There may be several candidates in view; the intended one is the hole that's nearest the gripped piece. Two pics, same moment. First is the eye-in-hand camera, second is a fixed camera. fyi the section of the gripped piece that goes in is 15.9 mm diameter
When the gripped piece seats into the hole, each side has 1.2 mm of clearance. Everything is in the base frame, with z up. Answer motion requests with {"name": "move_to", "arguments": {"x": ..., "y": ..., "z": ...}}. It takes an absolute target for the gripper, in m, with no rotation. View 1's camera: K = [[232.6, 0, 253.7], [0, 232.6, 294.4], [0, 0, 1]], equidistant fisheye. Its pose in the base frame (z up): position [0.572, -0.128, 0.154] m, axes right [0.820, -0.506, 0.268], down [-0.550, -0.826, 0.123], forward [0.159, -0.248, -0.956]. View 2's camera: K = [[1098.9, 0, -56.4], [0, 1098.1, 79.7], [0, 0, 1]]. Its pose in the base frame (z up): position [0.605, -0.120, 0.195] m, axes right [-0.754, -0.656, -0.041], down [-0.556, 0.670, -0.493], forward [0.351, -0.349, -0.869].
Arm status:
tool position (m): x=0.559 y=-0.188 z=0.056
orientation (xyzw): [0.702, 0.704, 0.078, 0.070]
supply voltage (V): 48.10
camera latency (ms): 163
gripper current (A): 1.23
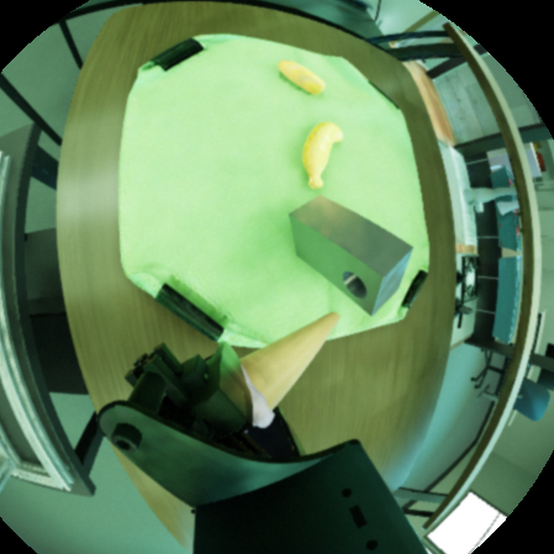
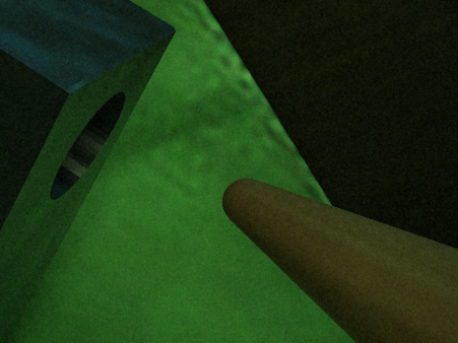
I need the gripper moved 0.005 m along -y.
{"name": "move_to", "arguments": {"x": 0.559, "y": -0.193, "z": 0.056}}
